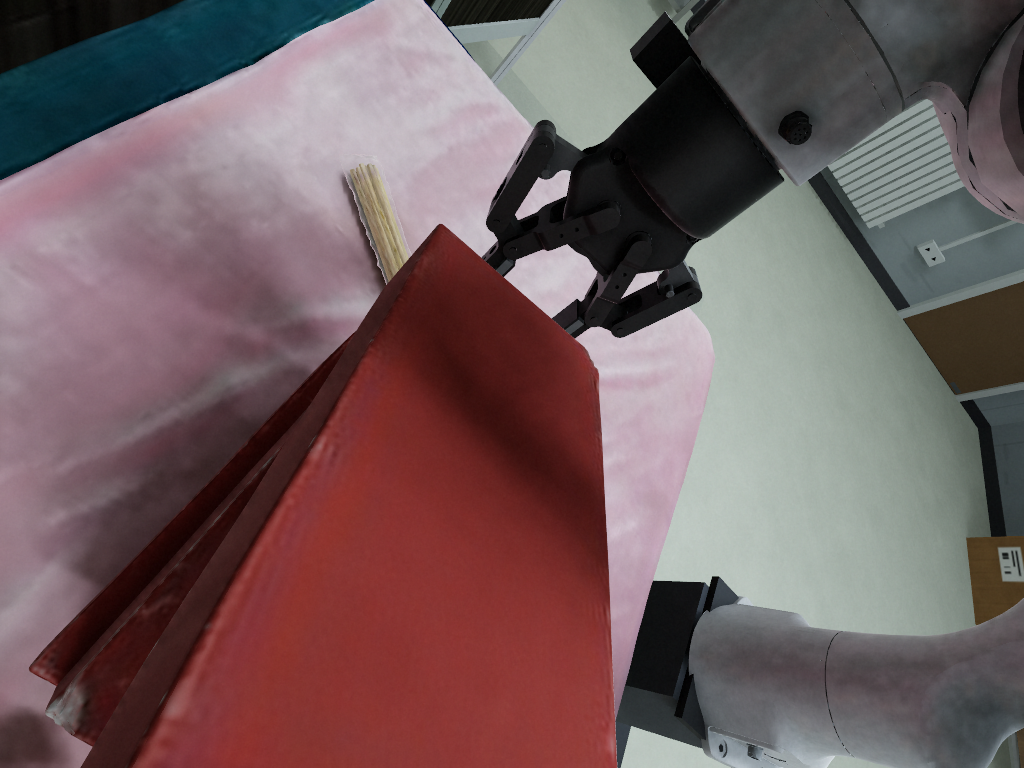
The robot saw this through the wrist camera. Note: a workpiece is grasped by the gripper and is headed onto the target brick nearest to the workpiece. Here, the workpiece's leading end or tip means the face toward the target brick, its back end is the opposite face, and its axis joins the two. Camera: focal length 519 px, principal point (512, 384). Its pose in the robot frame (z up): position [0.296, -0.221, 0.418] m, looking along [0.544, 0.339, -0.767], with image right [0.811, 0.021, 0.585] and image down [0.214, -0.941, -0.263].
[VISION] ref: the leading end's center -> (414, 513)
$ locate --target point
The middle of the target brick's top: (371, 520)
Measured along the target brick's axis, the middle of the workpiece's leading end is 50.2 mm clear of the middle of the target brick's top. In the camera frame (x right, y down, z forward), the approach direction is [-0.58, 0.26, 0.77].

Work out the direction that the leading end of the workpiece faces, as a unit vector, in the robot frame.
[-0.14, -0.34, -0.93]
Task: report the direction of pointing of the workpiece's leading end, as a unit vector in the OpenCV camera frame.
[-0.67, 0.54, 0.52]
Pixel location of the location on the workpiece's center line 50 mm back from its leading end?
(491, 457)
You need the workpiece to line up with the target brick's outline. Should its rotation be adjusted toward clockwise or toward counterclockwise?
It should be adjusted toward clockwise.
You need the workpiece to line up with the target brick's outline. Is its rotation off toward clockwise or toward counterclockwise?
It's off toward counterclockwise.
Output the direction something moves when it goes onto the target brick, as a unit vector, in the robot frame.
[0.00, 0.00, -1.00]
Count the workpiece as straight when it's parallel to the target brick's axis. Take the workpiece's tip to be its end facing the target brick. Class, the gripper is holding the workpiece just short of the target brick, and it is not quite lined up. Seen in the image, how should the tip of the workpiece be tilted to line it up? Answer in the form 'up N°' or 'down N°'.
up 17.6°
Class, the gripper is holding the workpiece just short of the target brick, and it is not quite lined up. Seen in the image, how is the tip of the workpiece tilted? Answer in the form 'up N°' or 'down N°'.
down 17.6°
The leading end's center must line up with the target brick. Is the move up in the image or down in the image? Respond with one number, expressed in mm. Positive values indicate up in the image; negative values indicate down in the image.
+0.1
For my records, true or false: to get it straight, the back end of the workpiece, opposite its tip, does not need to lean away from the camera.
True
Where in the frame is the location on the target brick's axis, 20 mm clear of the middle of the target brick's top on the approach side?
(387, 517)
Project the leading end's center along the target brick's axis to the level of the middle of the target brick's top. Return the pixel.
(369, 520)
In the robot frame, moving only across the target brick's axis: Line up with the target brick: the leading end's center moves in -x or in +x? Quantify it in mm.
+x, 1.1 mm
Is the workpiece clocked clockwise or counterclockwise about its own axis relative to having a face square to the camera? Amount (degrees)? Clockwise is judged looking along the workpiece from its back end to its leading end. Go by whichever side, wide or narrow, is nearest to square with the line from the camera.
Counterclockwise, 31.0 degrees
